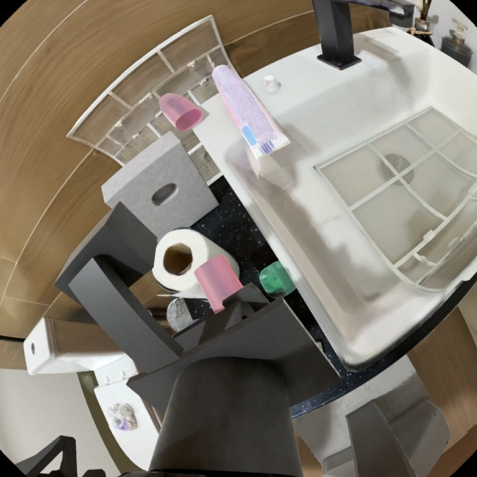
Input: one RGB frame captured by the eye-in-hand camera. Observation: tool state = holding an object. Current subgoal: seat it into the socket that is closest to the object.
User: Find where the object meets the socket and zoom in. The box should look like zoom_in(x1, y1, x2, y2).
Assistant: zoom_in(90, 140, 280, 330)
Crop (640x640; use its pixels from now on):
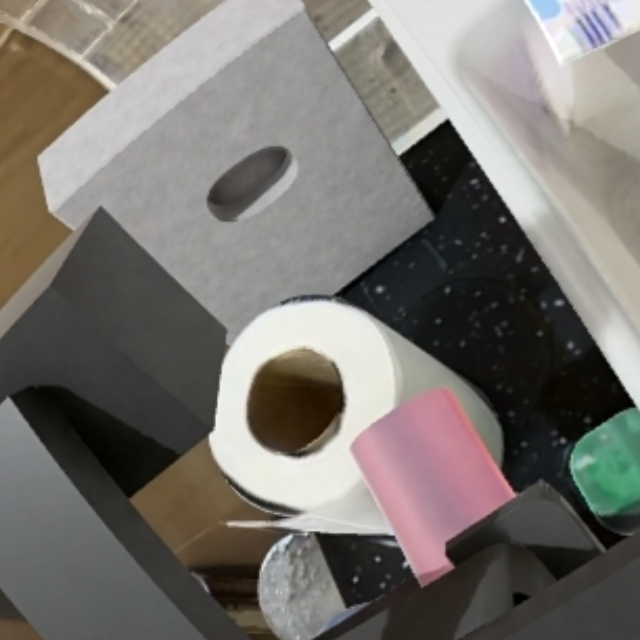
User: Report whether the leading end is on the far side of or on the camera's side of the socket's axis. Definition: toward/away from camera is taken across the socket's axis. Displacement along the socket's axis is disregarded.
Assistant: camera's side
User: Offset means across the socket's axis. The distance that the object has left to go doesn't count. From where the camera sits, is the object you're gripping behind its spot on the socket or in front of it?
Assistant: In front
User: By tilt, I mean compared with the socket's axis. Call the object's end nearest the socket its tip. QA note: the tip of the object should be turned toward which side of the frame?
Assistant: Left
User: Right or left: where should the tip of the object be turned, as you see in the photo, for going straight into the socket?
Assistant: left
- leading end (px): (402, 424)
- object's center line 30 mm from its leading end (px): (451, 511)
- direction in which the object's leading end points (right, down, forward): [-0.50, -0.73, 0.47]
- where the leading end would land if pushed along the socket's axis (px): (248, 176)
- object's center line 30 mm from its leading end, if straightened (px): (457, 507)
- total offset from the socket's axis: 4.9 mm
